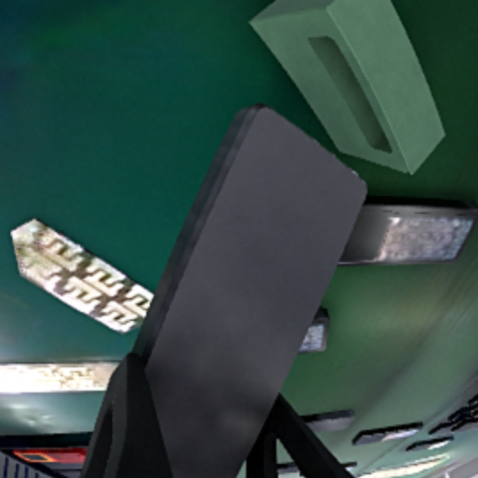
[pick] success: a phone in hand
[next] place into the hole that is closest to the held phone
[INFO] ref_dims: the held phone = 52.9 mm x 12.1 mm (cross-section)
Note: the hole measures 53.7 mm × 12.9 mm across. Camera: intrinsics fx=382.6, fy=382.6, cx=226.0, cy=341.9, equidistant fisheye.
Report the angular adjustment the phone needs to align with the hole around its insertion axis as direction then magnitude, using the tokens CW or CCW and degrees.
CW 9
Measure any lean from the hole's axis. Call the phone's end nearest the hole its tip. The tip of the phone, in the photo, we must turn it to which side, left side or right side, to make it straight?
right
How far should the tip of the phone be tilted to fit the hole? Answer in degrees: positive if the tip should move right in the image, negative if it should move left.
+17°
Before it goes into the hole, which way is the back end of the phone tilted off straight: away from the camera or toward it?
The back end is tilted 2° toward the camera.
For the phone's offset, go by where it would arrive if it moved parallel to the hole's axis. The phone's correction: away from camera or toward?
Away from the camera.
